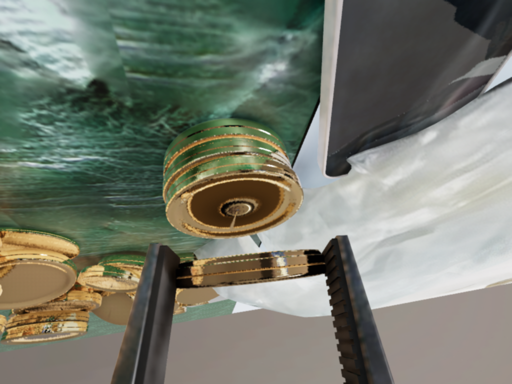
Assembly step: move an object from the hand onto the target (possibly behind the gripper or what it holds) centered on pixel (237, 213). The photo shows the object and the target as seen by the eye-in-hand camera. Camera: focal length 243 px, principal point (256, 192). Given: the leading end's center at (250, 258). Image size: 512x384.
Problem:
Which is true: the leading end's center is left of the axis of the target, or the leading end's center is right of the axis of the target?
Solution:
Right

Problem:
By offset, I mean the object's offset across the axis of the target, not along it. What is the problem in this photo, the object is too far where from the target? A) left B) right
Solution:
B

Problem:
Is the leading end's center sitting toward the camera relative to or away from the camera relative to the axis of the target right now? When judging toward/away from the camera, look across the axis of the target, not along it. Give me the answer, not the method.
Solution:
Away

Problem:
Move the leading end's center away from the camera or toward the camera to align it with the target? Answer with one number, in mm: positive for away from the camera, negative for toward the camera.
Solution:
-6.7

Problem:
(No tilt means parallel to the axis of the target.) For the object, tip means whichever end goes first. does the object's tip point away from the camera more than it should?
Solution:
no

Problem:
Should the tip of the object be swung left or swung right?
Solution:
It should be swung left.

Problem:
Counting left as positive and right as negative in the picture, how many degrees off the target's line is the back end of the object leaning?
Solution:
4°
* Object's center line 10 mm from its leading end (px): (252, 278)
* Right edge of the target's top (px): (303, 203)
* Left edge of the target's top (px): (169, 224)
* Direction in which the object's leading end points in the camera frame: [-0.10, -0.95, 0.31]
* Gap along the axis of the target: 23.3 mm
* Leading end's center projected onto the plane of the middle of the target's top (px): (244, 217)
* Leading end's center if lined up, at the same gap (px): (243, 255)
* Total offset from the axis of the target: 7.3 mm
